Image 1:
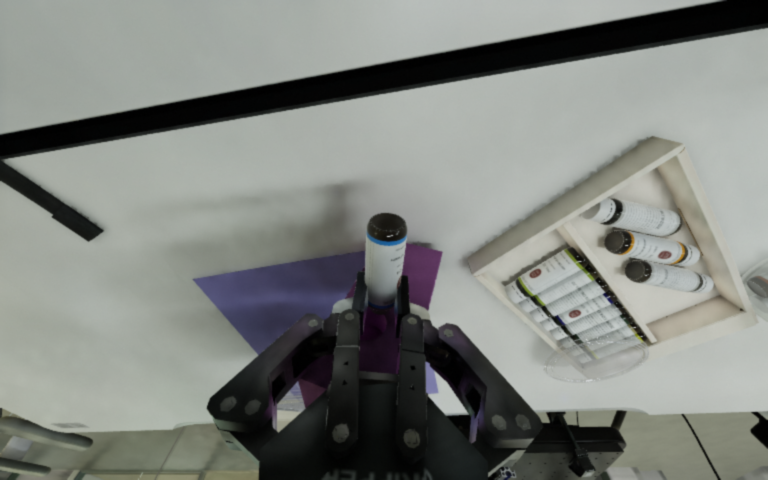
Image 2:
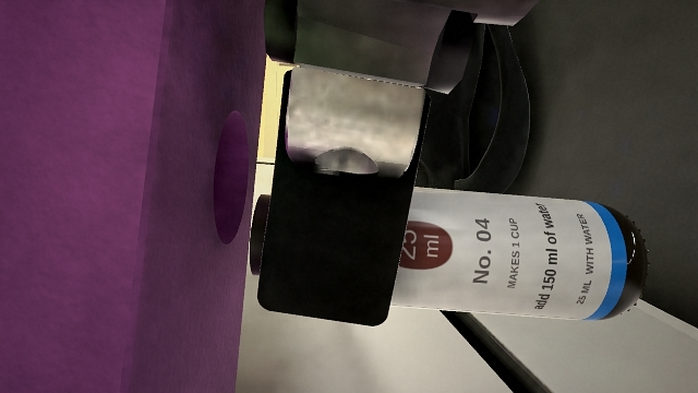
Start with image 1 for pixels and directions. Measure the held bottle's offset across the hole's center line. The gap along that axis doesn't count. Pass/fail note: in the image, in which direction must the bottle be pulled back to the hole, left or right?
Left
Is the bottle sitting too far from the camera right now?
Yes
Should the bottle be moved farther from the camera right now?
No
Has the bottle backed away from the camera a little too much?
Yes
